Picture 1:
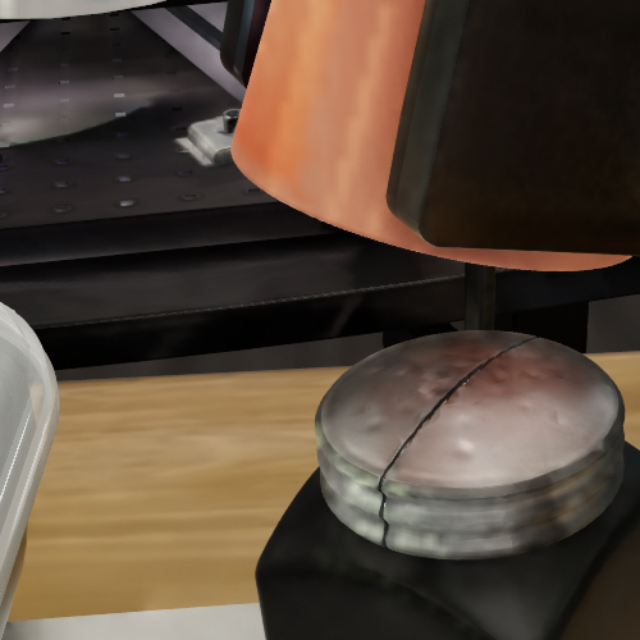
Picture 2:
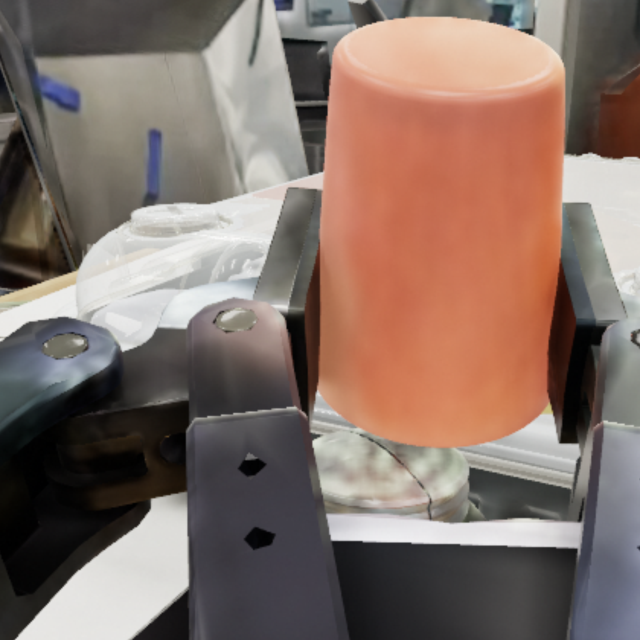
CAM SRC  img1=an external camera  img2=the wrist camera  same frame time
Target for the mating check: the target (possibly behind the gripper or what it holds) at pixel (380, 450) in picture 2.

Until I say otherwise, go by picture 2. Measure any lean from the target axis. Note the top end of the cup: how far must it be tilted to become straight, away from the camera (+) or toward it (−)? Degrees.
17°
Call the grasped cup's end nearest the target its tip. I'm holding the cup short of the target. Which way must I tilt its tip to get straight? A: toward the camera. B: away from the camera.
A
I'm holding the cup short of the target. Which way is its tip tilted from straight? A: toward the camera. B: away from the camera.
B
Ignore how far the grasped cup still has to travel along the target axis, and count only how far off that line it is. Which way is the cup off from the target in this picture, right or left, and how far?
Right, 8.5 mm
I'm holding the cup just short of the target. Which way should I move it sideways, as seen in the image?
Left.
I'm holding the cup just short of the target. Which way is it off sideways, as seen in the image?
Right.
